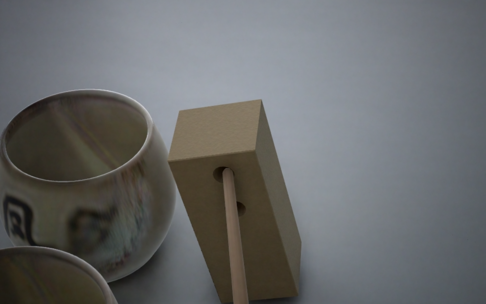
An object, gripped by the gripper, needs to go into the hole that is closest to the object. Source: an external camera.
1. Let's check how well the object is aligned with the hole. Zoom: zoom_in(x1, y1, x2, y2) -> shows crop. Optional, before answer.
zoom_in(190, 140, 290, 240)
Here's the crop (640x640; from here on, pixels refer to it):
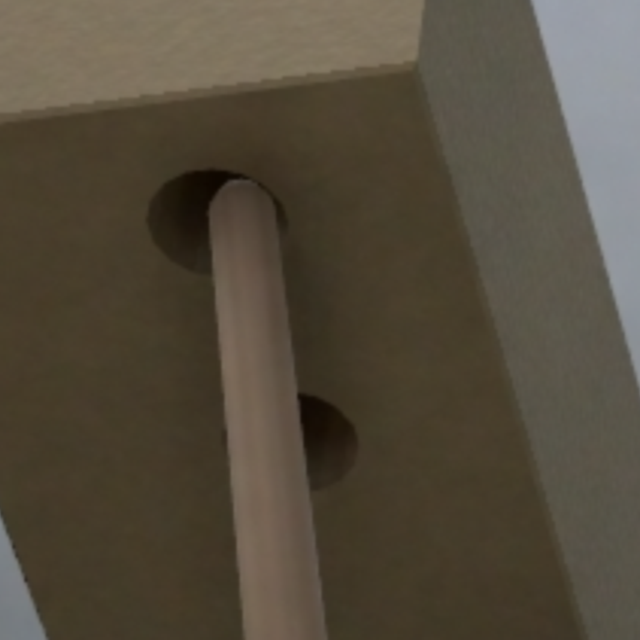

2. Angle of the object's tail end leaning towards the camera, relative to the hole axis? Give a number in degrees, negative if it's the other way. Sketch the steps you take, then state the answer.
If it were straight, the object would be seen about 42° from end-on
It's seen about 45° from end-on
Its tail end leans 45 - 42 = 3° away from the camera, so its leading end points towards the camera
=> -3

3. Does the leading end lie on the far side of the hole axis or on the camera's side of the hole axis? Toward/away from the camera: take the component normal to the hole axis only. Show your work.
Leading end at (239, 190), hole at (217, 223)
Gap along the axis ≈ 0.4 mm
Pushed straight in, it lands at (240, 186)
Its miss has a component of 40.4 px towards the camera
Scale that way ≈ 12.85 px/mm
Offset = 40.4 / 12.85 = 3.1 mm
=> camera's side

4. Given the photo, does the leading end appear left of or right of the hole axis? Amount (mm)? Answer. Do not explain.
right, 1.0 mm

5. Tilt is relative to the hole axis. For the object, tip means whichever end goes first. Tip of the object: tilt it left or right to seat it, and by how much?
Right by 11°

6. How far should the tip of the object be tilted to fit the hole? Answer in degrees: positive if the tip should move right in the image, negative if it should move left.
+11°
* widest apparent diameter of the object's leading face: 66 px
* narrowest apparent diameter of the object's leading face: 46 px
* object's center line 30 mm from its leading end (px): (279, 579)
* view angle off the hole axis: 42 degrees
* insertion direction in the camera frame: [0.09, -0.64, 0.76]
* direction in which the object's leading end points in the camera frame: [-0.08, -0.69, 0.72]
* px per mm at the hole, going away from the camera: 12.8
